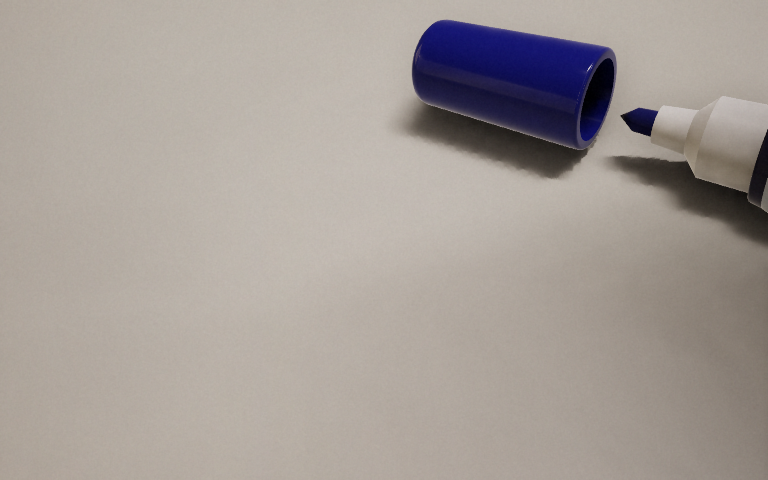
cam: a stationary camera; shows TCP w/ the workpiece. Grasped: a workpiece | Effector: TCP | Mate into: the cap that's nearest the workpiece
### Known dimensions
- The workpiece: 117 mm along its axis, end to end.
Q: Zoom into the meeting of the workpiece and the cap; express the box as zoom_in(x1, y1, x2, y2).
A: zoom_in(488, 0, 768, 280)
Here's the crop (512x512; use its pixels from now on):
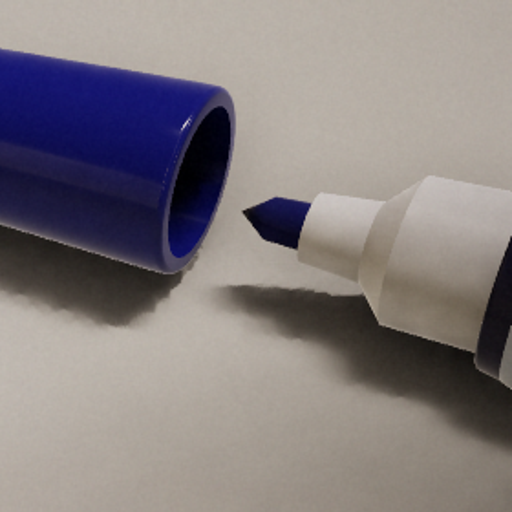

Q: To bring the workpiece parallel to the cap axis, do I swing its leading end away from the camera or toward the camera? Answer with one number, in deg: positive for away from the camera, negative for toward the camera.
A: 0

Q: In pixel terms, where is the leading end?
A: (241, 211)

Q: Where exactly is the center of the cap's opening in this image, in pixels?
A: (200, 183)

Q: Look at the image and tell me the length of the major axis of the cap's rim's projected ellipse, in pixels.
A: 158 px

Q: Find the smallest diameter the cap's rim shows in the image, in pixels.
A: 46 px

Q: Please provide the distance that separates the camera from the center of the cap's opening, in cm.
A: 14.9 cm

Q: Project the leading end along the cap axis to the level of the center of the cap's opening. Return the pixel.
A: (195, 200)

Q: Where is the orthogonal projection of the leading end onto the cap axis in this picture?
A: (246, 194)
